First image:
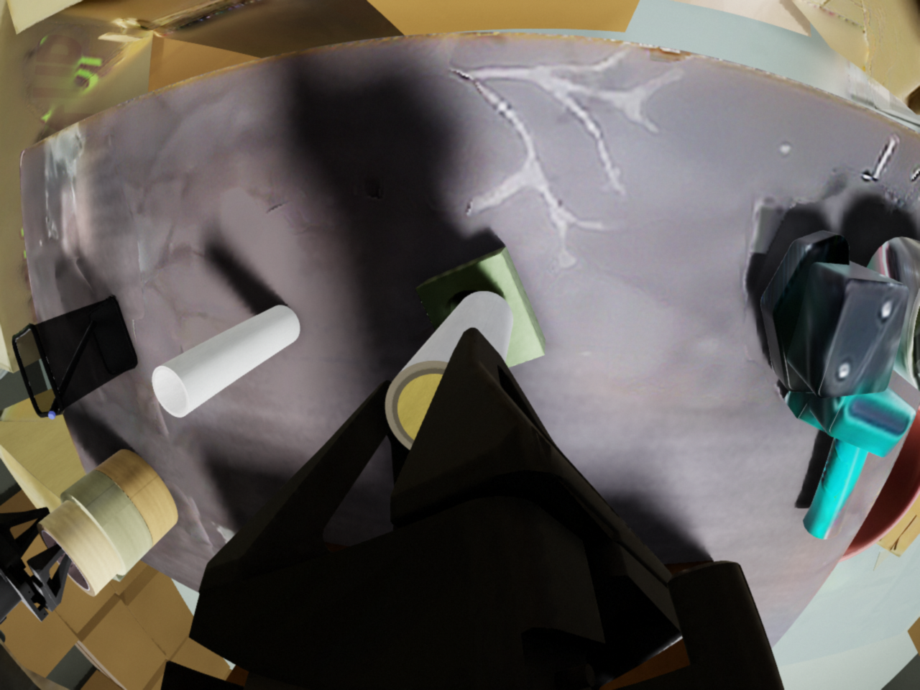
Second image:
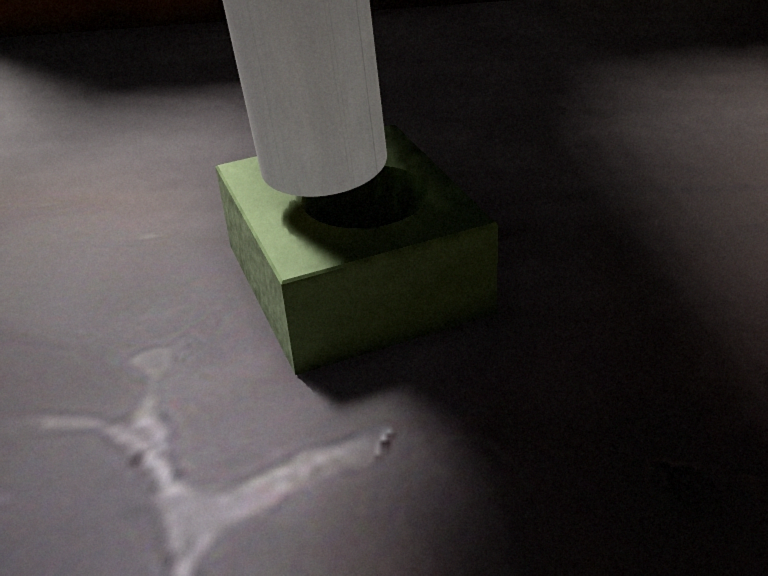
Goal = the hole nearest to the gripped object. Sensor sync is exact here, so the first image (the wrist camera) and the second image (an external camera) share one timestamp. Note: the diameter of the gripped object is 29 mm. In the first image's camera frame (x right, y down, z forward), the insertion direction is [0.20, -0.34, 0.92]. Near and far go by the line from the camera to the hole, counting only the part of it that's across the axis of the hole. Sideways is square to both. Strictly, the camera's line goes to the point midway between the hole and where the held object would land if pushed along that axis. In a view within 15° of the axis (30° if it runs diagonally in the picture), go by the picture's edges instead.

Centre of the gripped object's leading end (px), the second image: [323, 161]
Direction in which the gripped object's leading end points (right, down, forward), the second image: [0.10, 0.77, 0.63]
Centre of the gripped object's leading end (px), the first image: [484, 319]
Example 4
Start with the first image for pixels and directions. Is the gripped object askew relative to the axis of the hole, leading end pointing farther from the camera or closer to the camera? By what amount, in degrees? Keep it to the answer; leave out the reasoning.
4 deg farther
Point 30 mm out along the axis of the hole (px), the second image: [354, 73]
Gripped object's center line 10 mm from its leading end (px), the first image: [481, 324]
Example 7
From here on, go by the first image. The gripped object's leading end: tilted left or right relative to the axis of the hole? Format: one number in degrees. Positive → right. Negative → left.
0
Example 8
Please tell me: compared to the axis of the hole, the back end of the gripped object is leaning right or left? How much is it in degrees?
0 deg
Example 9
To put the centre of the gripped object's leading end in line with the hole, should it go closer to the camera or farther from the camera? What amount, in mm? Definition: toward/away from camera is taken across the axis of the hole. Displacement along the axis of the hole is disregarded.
6.3 mm farther
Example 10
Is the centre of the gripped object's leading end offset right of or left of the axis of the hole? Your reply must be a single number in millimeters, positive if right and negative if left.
6.3
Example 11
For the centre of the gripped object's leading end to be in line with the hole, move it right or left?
Left
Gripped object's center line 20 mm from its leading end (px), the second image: [310, 80]
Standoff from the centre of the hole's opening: 10.6 mm
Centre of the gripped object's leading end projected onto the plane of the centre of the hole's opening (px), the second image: [328, 201]
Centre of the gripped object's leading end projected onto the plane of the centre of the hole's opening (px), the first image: [487, 313]
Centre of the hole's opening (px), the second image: [364, 194]
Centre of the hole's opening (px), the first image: [471, 317]
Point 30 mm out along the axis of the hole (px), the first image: [459, 336]
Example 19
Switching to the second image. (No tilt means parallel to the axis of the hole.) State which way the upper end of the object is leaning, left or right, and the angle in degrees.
Left, 3 degrees
